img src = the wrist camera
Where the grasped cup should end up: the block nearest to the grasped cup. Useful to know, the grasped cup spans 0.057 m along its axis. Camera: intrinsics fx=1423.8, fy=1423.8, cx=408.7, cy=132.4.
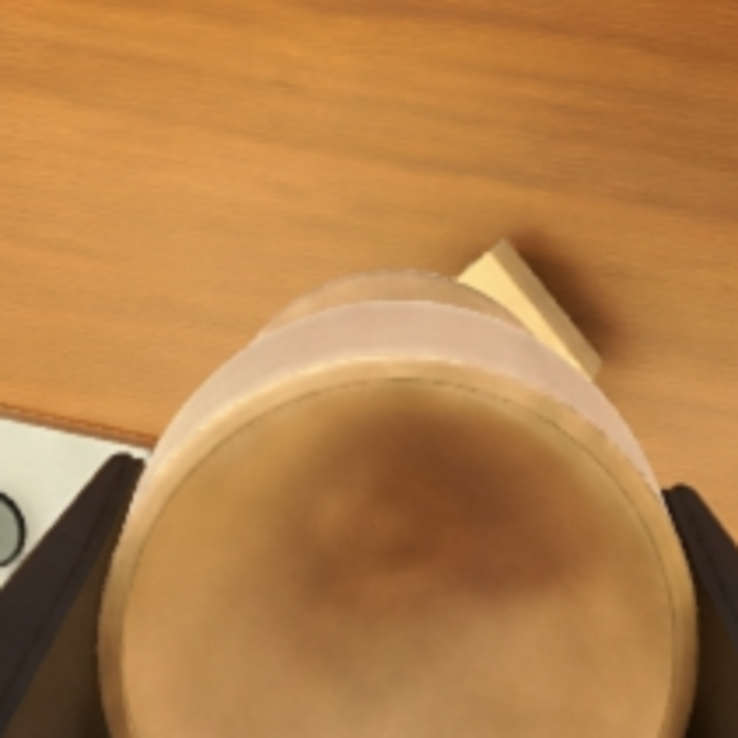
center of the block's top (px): [477, 365]
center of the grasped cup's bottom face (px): [395, 444]
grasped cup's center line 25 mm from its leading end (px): [396, 516]
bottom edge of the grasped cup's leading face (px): [395, 617]
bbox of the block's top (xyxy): [364, 249, 595, 478]
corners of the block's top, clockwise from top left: [364, 348], [490, 249], [595, 382], [465, 478]
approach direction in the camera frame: [0.25, -0.08, 0.97]
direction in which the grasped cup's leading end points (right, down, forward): [-0.02, -0.07, 1.00]
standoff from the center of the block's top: 83.0 mm
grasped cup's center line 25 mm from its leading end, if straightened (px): [330, 517]
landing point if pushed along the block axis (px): [517, 303]
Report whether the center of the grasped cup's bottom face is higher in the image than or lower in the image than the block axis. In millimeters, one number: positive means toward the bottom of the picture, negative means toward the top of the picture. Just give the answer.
-11.4
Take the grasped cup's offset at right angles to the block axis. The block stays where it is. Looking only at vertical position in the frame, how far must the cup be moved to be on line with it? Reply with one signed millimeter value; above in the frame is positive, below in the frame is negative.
-11.4 mm
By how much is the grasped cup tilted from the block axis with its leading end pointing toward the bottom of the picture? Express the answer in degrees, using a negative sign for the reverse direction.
1
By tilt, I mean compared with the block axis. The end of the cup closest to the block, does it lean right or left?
It leans left.
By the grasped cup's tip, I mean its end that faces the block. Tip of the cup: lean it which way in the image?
Right
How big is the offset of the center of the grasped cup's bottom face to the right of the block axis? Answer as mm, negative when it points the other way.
7.0
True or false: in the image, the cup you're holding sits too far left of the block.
False
